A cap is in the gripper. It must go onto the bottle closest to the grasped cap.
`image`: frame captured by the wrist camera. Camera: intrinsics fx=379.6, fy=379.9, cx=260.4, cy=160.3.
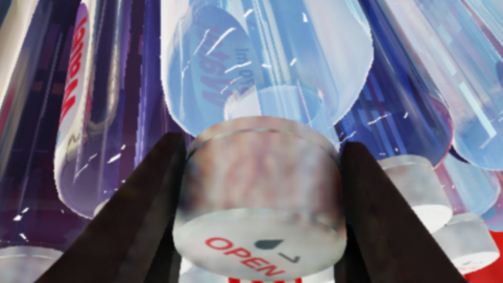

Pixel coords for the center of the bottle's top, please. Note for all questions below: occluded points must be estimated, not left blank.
[286, 164]
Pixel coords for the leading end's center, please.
[262, 167]
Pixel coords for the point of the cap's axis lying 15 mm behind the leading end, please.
[259, 231]
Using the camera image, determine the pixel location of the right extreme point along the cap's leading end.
[340, 162]
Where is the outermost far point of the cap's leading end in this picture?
[271, 205]
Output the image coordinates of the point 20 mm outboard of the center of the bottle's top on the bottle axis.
[304, 242]
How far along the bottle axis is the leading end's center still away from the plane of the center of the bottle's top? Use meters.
0.0055 m
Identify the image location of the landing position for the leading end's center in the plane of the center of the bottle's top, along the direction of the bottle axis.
[259, 146]
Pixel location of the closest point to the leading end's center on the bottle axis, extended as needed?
[291, 184]
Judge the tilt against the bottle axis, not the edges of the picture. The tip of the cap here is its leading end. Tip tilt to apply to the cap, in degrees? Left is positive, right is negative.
+10°
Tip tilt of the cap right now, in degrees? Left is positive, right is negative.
-10°
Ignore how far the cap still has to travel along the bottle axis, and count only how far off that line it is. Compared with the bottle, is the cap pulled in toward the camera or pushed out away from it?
Pulled in
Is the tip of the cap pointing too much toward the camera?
No
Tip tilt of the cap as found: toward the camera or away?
As found, the tip is tilted 3° away from the camera.
